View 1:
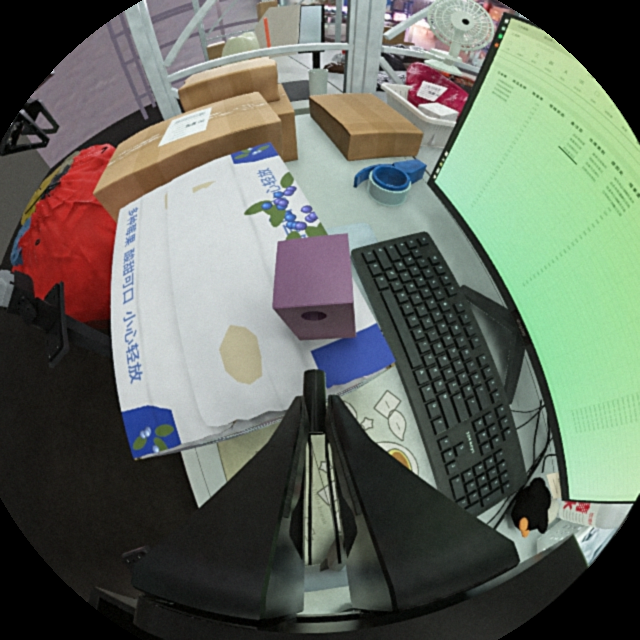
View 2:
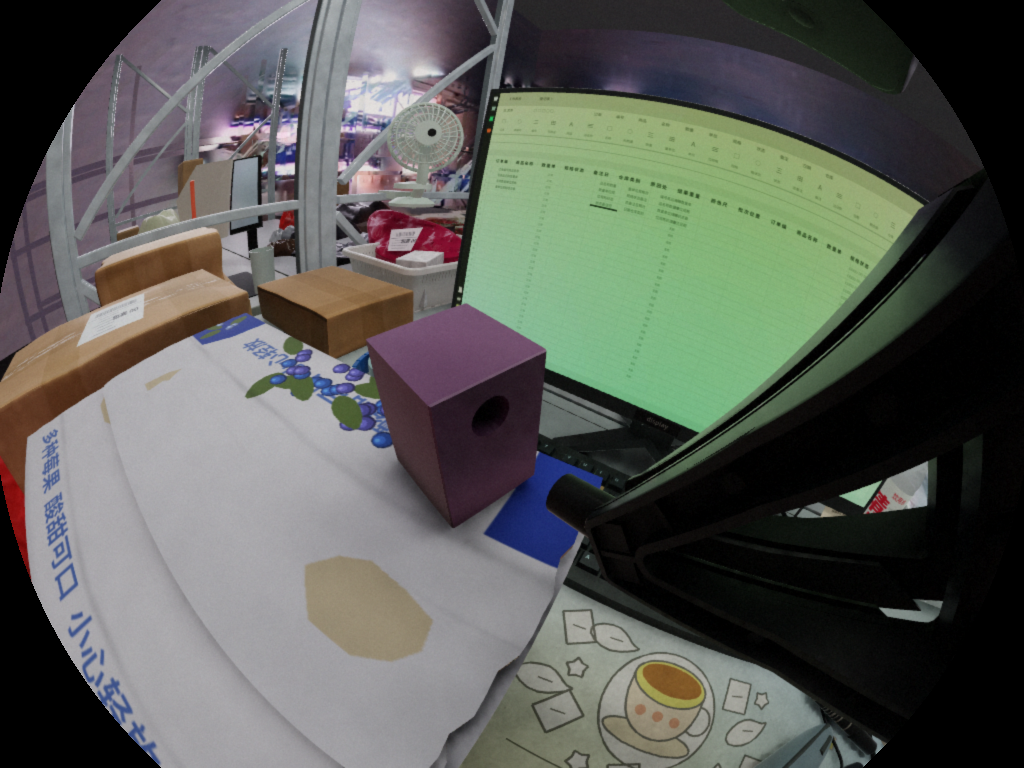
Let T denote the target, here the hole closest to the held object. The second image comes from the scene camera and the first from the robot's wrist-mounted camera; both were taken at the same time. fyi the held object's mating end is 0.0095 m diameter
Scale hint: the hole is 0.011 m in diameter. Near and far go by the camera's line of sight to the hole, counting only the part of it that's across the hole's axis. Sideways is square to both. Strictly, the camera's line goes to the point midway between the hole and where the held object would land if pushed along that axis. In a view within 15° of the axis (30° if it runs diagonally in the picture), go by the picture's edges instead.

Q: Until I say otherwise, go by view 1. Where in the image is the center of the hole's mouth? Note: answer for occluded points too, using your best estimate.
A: (313, 316)
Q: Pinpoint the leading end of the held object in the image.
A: (314, 372)
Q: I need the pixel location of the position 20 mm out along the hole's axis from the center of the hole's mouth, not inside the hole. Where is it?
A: (314, 362)
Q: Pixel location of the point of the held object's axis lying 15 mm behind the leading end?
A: (314, 408)
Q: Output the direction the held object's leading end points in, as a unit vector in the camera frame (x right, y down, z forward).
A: [-0.01, -0.84, 0.54]
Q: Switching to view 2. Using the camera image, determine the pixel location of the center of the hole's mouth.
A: (491, 416)
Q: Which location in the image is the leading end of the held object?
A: (560, 492)
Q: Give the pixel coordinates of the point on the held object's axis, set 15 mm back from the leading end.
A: (620, 528)
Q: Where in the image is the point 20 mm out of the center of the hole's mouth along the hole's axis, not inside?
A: (552, 468)
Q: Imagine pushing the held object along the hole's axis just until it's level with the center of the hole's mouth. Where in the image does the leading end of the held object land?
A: (489, 430)
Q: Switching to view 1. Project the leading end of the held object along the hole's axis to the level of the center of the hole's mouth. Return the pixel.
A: (314, 319)
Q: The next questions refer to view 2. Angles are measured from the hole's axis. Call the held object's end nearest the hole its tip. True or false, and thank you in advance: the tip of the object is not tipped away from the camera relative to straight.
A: False
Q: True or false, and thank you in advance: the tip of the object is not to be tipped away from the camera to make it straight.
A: True
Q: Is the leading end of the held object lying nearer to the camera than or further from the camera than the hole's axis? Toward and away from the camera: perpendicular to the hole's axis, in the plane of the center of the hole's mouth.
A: Further
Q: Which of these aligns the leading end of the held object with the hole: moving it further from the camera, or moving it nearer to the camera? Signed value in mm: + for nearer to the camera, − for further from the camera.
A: 3.2
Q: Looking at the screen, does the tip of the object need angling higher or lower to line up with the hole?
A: Higher
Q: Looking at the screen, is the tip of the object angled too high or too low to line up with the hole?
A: Too low
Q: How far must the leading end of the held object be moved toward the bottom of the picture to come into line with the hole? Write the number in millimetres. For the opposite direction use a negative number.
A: -2.8
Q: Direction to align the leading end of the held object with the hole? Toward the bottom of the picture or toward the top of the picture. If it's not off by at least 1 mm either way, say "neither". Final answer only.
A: Up
